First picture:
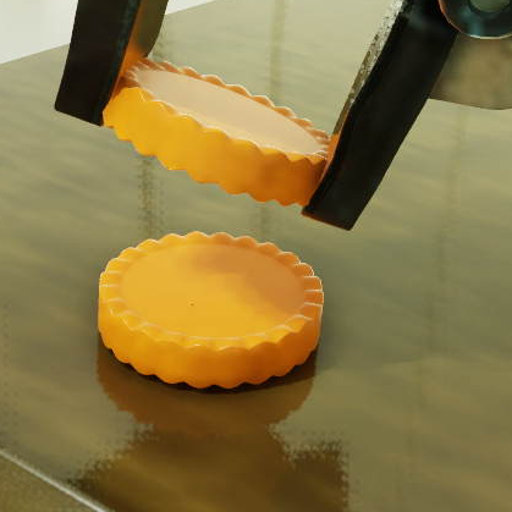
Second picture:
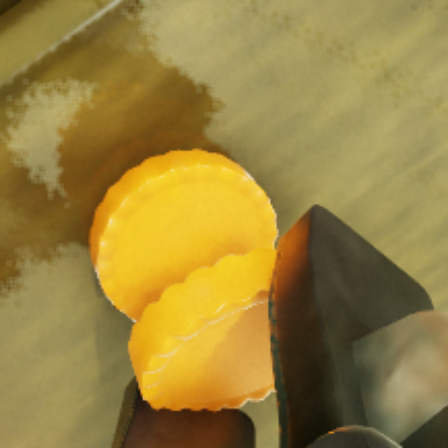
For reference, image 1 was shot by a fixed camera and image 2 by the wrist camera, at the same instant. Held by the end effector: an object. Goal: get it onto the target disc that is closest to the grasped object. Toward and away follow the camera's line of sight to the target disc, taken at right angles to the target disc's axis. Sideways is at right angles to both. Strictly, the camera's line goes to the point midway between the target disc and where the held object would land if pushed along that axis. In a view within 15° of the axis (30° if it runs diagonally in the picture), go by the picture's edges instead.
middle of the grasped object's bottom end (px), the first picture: (211, 152)
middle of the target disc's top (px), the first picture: (212, 283)
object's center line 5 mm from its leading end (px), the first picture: (225, 119)
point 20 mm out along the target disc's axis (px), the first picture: (221, 155)
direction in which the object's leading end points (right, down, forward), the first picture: [-0.39, 0.89, 0.22]
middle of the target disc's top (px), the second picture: (192, 253)
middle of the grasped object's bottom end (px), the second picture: (237, 317)
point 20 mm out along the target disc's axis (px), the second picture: (235, 323)
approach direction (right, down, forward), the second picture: [-0.38, -0.53, 0.76]
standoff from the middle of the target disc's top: 20.6 mm
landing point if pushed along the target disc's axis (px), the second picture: (191, 245)
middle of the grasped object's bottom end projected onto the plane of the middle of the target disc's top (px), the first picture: (202, 285)
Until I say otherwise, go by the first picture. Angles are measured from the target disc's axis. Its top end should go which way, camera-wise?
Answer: Toward the camera.
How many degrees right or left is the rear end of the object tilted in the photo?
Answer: 18° right.
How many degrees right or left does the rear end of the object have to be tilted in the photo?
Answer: 18° left.
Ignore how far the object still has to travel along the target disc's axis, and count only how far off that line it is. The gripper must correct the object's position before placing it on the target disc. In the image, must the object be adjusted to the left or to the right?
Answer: To the right
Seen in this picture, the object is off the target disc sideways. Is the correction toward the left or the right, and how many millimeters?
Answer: Toward the right, 1.4 mm
